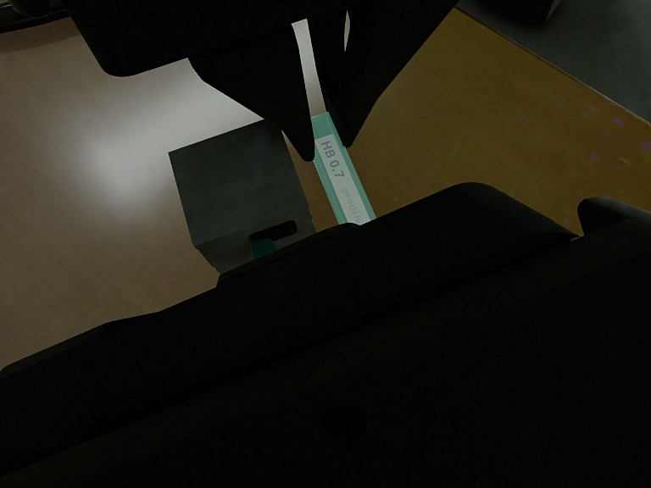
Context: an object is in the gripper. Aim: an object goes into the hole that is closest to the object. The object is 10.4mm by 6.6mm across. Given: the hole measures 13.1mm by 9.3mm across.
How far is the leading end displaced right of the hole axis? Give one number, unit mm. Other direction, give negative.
-3.8
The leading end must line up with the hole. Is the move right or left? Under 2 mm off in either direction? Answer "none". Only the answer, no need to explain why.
Right
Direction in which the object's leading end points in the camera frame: [-0.32, -0.87, 0.38]
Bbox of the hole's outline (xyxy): [245, 219, 298, 248]
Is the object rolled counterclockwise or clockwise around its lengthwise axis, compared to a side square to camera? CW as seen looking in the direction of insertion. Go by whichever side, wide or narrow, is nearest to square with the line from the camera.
Clockwise
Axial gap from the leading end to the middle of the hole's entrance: 0.3 mm
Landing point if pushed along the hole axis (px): (260, 240)
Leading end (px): (260, 241)
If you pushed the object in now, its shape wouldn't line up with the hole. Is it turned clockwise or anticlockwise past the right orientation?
It's turned clockwise past it.
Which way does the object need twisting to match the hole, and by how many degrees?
Counterclockwise, 15°
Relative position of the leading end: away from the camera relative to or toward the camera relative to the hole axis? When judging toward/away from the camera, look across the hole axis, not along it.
Away
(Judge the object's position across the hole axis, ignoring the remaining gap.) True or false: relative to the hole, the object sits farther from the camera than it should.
True
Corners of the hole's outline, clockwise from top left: (245, 235), (293, 219), (298, 232), (253, 248)
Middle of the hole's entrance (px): (273, 234)
